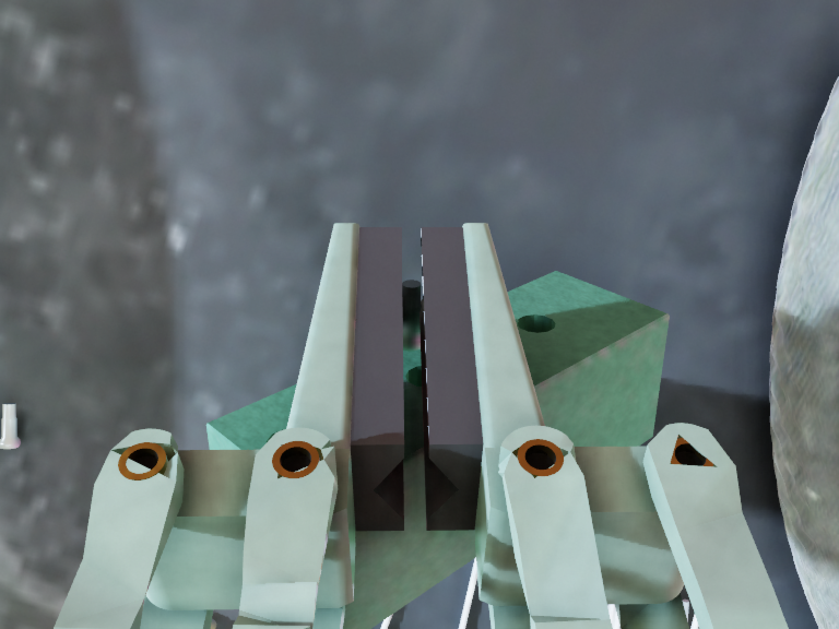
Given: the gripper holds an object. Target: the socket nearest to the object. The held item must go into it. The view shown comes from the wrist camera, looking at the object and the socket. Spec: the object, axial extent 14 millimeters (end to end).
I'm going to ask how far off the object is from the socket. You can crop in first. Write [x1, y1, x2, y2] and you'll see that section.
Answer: [300, 220, 480, 400]
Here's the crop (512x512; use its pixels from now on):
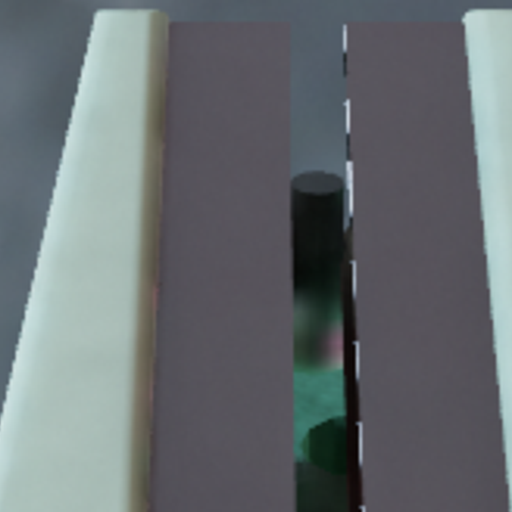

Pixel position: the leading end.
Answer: [313, 359]

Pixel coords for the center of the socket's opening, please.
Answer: [362, 445]

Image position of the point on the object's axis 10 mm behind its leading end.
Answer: [316, 229]

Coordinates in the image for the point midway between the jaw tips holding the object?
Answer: [316, 170]

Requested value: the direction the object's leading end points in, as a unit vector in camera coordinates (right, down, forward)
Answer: [-0.03, 0.89, 0.46]

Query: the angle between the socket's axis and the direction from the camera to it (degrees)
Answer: 59 degrees

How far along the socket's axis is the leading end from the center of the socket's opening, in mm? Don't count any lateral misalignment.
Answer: 3.9 mm

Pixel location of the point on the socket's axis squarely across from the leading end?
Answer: [362, 396]

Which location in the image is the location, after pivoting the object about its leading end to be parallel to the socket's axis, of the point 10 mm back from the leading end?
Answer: [311, 229]

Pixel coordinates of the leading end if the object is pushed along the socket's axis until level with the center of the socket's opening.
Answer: [313, 407]

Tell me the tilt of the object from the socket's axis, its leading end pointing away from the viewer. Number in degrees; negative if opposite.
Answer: 0

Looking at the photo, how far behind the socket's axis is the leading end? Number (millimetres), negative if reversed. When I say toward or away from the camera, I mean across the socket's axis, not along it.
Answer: 5.2

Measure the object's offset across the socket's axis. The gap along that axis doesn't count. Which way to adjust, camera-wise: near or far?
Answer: Near.

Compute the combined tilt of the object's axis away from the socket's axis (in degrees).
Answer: 2 degrees
